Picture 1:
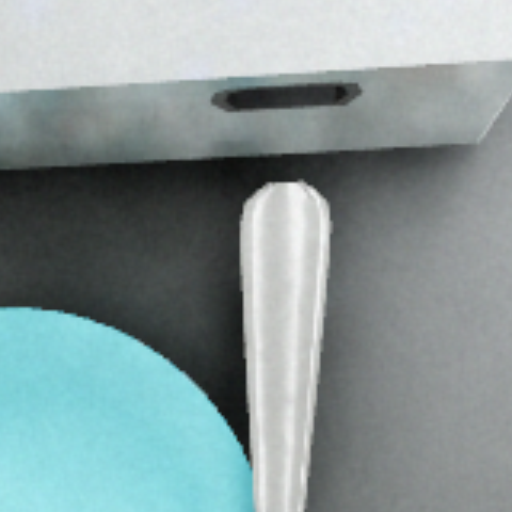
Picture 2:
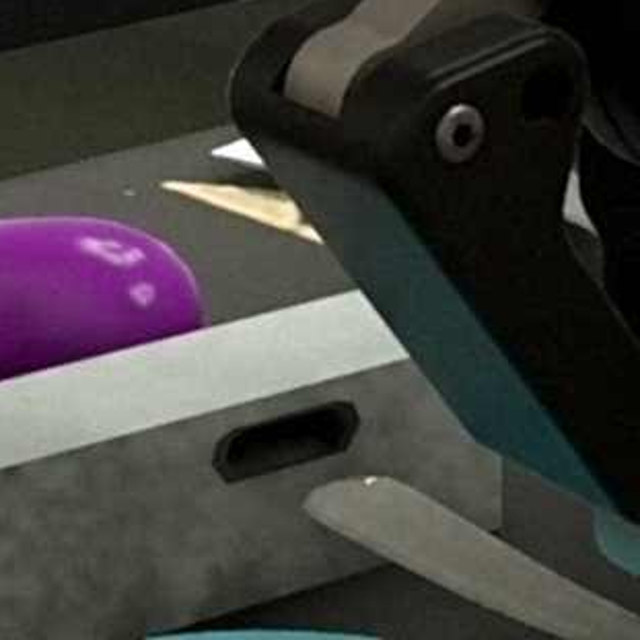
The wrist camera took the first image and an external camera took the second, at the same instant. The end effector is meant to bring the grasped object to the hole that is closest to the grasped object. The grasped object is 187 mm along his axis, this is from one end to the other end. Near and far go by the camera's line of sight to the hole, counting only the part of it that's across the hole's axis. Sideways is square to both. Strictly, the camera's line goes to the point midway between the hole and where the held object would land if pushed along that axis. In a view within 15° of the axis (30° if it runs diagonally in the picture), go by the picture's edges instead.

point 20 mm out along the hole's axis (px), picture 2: [375, 485]
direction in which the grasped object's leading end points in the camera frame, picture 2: [-0.48, -0.26, 0.84]
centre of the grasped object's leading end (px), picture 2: [334, 486]
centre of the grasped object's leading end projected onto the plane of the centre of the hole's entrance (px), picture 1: [286, 106]
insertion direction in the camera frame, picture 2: [-0.50, -0.23, 0.83]
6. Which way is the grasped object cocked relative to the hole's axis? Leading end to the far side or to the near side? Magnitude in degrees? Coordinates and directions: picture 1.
1 degree to the near side
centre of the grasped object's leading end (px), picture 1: [286, 182]
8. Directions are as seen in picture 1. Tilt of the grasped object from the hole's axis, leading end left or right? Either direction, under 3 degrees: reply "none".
none
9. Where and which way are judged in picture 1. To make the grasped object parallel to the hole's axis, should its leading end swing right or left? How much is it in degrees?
1 degree left
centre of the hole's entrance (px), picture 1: [285, 97]
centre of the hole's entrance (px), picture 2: [286, 441]
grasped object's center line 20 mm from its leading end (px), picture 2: [424, 538]
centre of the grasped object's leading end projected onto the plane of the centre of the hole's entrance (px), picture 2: [287, 463]
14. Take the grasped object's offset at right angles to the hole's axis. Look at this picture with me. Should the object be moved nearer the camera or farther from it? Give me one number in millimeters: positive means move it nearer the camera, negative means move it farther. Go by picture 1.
+3.3 mm
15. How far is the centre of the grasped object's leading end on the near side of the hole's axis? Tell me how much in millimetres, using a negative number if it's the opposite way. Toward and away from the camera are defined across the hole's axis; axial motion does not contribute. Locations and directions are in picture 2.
-1.9
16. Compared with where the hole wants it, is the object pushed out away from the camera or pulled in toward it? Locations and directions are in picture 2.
Pushed out
